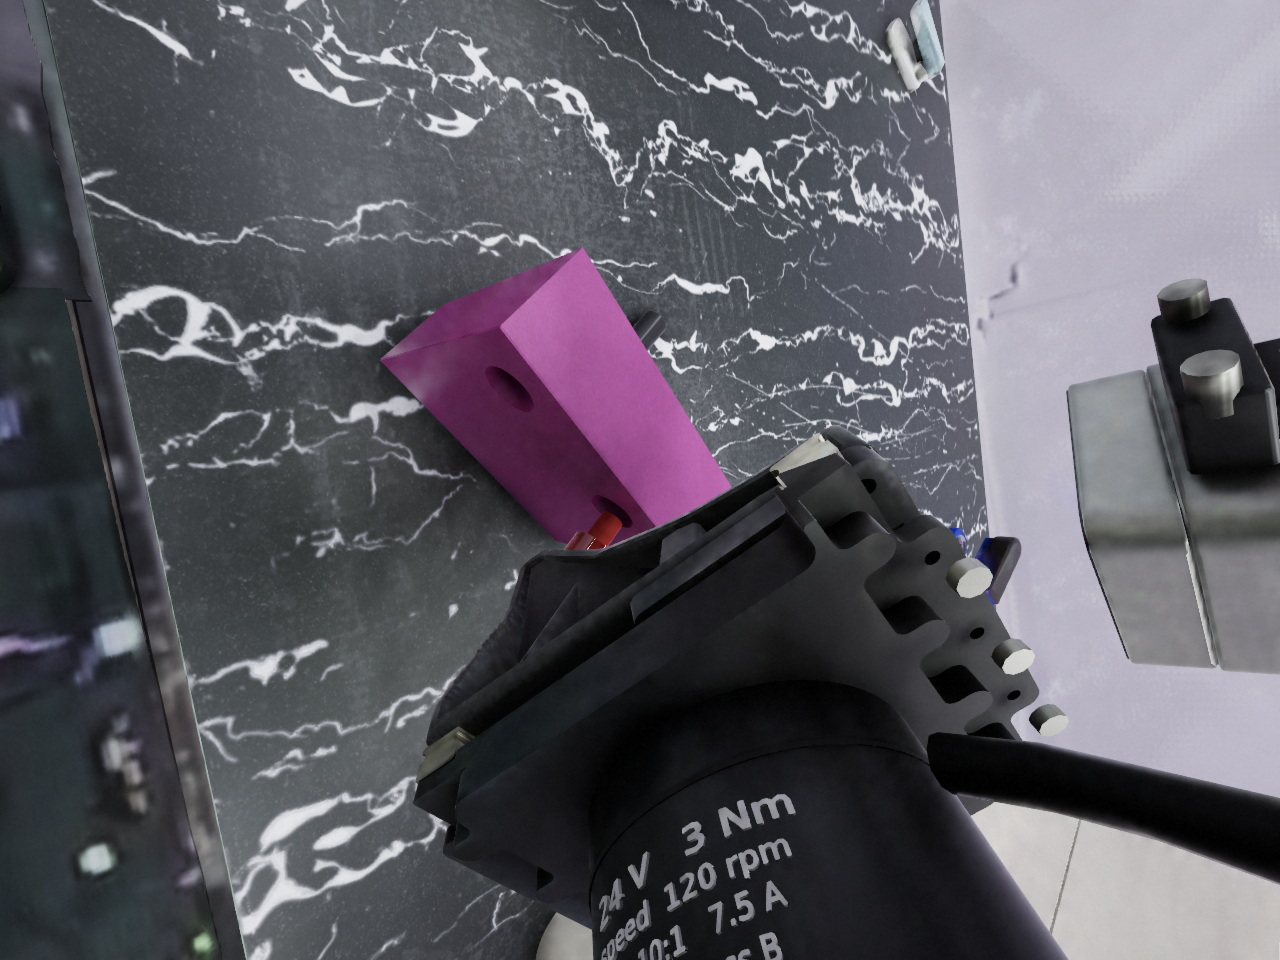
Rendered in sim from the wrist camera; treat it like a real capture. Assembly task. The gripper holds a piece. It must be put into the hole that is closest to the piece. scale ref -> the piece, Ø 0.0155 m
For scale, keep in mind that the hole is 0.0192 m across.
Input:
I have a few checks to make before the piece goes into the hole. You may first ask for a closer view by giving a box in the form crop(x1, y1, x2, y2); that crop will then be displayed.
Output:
crop(560, 470, 660, 570)
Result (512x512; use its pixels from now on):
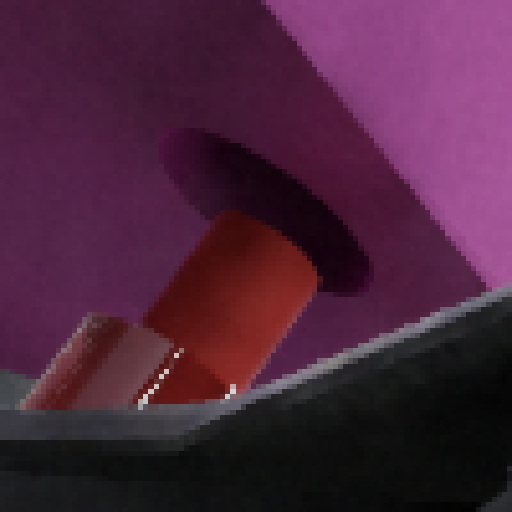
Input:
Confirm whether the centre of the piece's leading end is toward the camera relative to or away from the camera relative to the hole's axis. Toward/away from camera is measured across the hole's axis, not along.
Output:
toward
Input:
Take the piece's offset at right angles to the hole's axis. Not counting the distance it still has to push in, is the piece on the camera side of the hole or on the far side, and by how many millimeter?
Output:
On the camera side, 3.4 mm.
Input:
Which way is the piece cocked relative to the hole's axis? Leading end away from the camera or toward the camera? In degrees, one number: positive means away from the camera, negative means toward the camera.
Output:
1
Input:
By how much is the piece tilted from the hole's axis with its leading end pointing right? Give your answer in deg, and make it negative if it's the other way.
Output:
0
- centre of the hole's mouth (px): (264, 213)
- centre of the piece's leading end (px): (267, 251)
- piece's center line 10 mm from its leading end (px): (190, 359)
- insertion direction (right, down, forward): [0.54, -0.74, 0.41]
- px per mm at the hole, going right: 13.5
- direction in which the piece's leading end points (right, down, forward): [0.53, -0.73, 0.43]
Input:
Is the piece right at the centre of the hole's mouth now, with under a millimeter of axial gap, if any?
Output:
no
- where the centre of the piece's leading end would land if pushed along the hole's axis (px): (294, 215)
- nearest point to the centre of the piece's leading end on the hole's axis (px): (238, 248)
